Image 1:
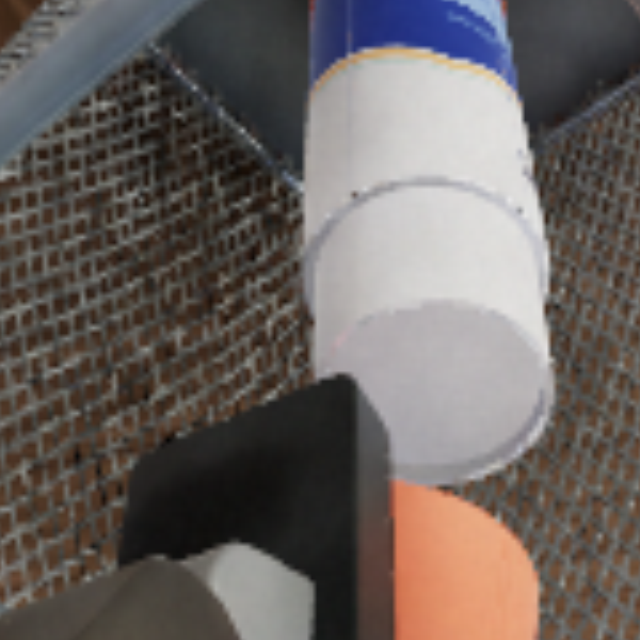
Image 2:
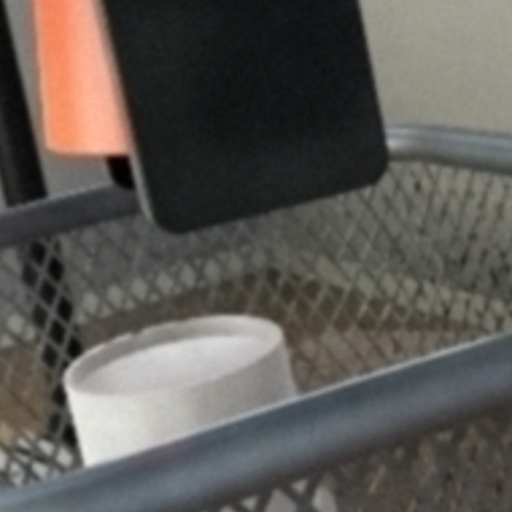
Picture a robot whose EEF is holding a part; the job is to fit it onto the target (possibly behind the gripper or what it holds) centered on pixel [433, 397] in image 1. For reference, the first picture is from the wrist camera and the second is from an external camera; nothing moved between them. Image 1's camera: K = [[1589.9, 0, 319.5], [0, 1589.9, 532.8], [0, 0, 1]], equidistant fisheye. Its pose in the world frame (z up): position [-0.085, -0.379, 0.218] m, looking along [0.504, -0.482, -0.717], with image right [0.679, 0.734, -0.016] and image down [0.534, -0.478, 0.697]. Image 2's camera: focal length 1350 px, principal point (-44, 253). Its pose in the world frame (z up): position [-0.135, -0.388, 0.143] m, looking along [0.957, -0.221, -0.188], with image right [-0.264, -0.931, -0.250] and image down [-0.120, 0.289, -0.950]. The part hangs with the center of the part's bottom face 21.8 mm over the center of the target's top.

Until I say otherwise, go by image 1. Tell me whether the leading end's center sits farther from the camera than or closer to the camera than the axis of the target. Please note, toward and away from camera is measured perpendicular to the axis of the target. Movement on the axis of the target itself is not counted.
Farther

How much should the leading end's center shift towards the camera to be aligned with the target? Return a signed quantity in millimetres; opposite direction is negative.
3

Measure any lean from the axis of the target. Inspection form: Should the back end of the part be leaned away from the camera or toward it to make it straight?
The back end should be leaned 4.2° toward the camera.

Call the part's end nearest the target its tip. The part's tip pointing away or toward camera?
toward

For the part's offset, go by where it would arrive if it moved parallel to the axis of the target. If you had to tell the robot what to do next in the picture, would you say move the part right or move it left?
I'd say move it right.

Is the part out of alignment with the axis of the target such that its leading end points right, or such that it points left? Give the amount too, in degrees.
Right, 7.8°
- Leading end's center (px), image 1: (384, 583)
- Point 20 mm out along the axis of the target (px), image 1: (442, 545)
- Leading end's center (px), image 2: (178, 136)
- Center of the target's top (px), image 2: (171, 353)
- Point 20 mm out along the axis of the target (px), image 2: (127, 168)
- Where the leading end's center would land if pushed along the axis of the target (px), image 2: (224, 338)
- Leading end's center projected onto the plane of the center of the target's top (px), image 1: (381, 420)
